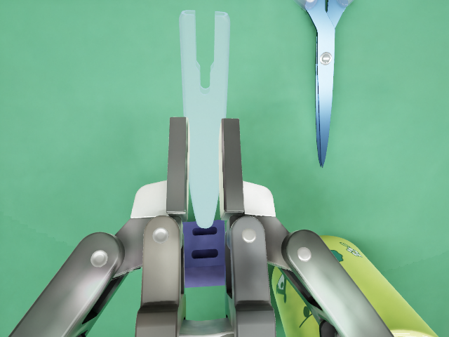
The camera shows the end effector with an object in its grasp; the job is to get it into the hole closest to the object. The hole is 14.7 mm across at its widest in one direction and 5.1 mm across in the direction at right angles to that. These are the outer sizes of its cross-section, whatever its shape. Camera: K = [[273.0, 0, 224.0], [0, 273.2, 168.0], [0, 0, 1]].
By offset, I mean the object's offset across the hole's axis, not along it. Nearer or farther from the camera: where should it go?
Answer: nearer
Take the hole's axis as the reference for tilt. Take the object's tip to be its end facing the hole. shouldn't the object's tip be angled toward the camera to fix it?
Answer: no
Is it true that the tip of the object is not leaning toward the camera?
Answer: No
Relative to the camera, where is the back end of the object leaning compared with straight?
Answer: Away from the camera
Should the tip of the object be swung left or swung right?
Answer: It should be swung right.
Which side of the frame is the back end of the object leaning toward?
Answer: Right
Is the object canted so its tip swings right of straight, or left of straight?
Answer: Left
